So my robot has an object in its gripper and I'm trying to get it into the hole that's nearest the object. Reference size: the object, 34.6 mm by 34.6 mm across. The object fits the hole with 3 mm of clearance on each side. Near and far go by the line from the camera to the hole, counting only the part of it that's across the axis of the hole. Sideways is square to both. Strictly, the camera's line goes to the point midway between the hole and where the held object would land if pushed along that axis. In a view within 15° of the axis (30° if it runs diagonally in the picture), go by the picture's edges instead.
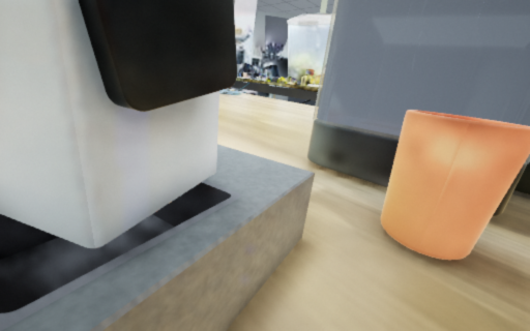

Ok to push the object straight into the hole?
Not yet. Turn the object 12.9 degrees clockwise, as seen from its upper end. Then guide it straight in.
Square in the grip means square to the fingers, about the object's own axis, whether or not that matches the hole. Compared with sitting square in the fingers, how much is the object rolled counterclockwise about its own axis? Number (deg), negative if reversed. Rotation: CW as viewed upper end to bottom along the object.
12.3
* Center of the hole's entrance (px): (101, 196)
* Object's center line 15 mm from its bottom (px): (102, 115)
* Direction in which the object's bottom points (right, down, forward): [-0.11, 0.93, 0.34]
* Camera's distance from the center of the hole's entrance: 6.3 cm
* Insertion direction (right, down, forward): [-0.12, 0.94, 0.33]
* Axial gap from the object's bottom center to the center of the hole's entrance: 2.2 mm
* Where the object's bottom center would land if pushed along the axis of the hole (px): (111, 191)
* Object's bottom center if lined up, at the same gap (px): (100, 186)
